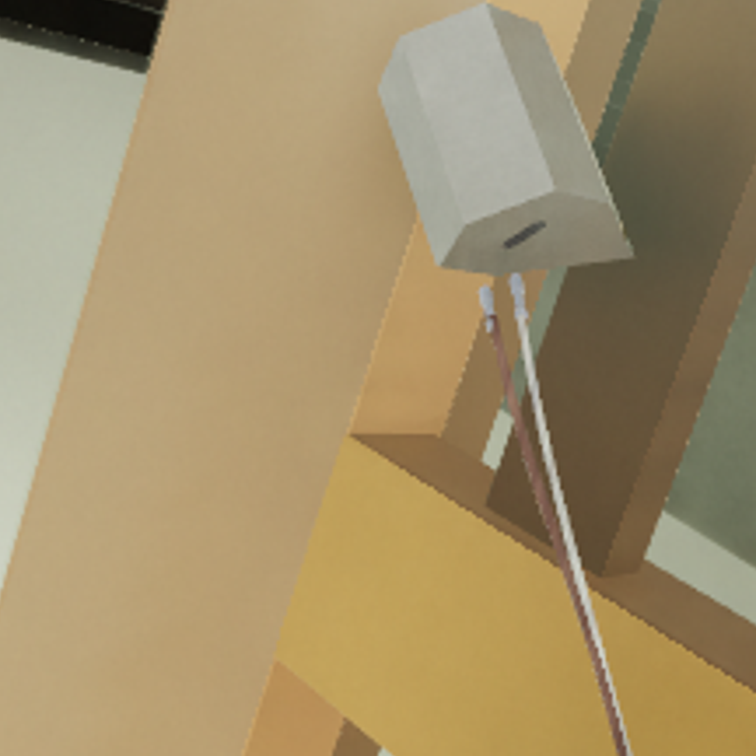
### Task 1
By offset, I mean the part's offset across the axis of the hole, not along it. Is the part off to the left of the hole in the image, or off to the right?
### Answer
It's off to the left.
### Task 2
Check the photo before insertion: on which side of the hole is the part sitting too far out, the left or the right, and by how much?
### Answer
The left, 5 mm
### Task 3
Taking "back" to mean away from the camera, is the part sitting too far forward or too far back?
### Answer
too far back
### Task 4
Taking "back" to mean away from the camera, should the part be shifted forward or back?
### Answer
forward
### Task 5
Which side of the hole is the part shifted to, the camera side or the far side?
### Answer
The far side, 3 mm.
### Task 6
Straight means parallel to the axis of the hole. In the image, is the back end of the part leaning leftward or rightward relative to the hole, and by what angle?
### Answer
Leftward, 4°
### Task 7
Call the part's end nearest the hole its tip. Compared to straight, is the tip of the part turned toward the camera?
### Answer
No
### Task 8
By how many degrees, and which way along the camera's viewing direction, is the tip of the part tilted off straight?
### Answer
19° away from the camera
